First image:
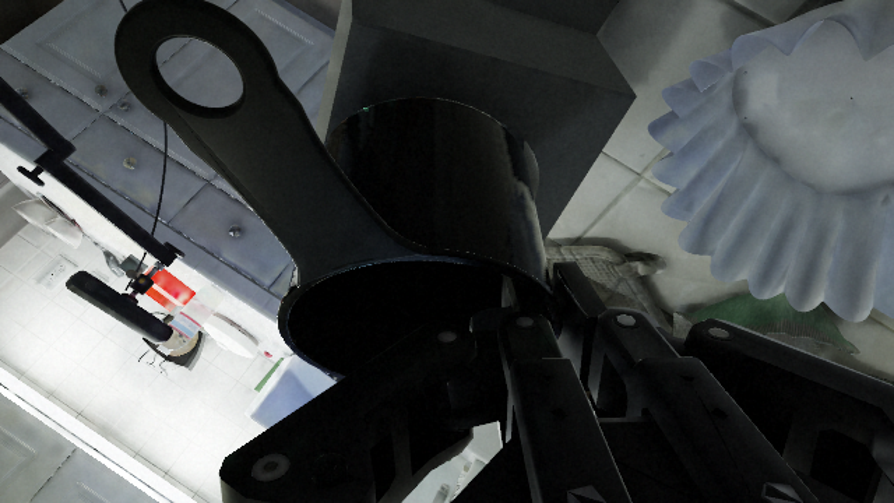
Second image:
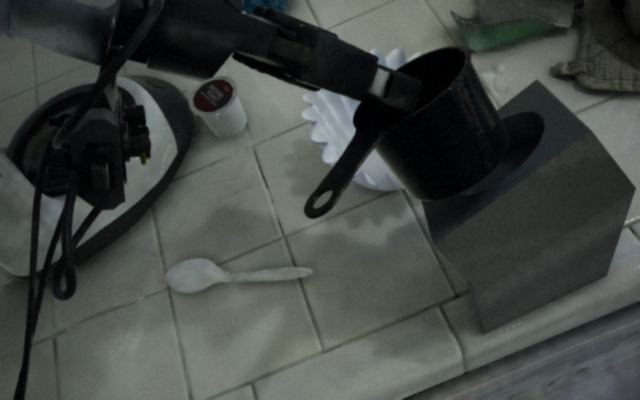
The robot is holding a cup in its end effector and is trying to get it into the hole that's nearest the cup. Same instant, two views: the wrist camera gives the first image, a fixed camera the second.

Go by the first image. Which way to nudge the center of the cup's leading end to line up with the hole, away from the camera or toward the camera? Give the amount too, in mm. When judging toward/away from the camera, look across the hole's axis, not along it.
25 mm away
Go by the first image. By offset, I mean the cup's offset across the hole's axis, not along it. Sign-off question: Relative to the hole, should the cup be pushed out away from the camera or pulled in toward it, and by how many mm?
Out away from the camera, 25 mm
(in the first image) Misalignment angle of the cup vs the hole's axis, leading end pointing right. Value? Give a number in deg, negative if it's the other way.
+7.2
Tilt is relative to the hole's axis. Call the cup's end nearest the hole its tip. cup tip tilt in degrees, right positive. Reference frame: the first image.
7.2
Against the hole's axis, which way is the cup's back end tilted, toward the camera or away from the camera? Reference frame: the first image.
away
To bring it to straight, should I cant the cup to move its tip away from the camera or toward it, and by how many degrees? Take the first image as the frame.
Tip away from the camera, 6.2°
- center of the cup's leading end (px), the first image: [422, 176]
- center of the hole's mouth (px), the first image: [446, 194]
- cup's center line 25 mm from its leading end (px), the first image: [421, 234]
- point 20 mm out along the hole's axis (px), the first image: [453, 229]
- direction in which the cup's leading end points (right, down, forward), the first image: [-0.02, -0.81, 0.59]
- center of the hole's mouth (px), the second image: [493, 153]
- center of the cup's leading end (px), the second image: [457, 164]
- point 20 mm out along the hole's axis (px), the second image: [474, 131]
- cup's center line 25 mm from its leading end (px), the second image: [438, 133]
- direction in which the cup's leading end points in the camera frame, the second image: [0.56, 0.72, 0.42]
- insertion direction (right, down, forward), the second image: [0.68, 0.66, 0.32]
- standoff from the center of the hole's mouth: 17 mm
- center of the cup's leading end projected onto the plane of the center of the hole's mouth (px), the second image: [474, 183]
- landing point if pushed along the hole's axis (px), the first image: [417, 145]
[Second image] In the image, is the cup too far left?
Yes
